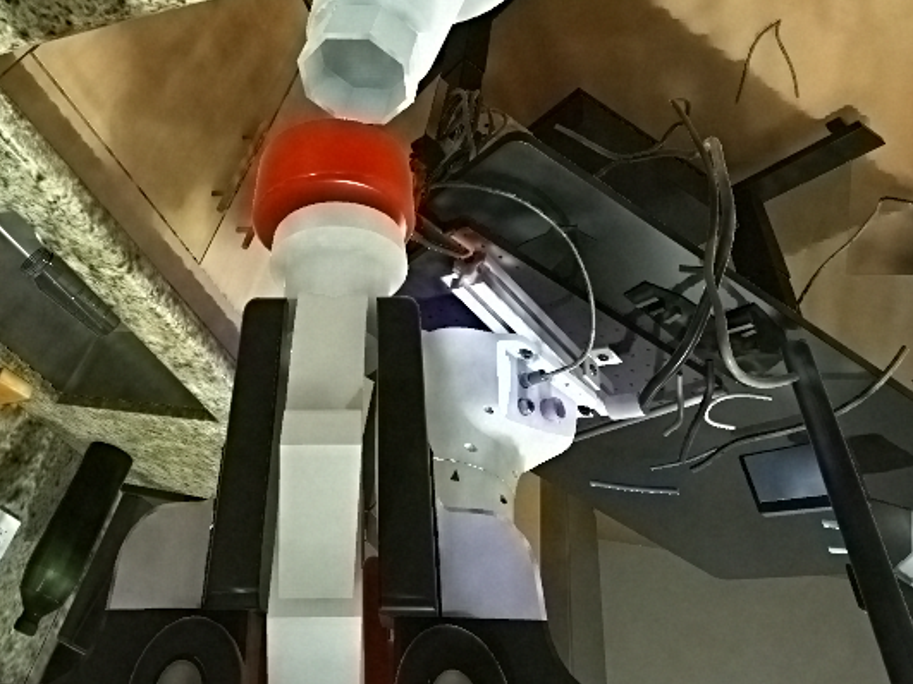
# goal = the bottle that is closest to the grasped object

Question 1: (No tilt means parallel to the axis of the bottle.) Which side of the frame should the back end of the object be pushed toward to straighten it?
Left

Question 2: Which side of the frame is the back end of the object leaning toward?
Right

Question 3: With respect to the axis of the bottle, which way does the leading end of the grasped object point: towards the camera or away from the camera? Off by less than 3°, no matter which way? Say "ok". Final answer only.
Away

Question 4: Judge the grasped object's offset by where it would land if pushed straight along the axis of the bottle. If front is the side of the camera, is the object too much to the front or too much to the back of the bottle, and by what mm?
Too much to the back, 14 mm.

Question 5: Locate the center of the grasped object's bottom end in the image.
(334, 174)

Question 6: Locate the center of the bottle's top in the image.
(354, 80)

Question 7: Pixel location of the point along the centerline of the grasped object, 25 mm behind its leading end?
(331, 275)

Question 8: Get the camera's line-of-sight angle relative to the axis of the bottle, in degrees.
41.5

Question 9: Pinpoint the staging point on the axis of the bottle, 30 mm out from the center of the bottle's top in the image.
(316, 180)

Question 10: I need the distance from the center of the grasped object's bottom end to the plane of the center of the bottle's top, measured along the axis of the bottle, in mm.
16

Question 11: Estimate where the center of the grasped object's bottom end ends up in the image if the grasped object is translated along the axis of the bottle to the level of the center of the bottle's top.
(351, 125)
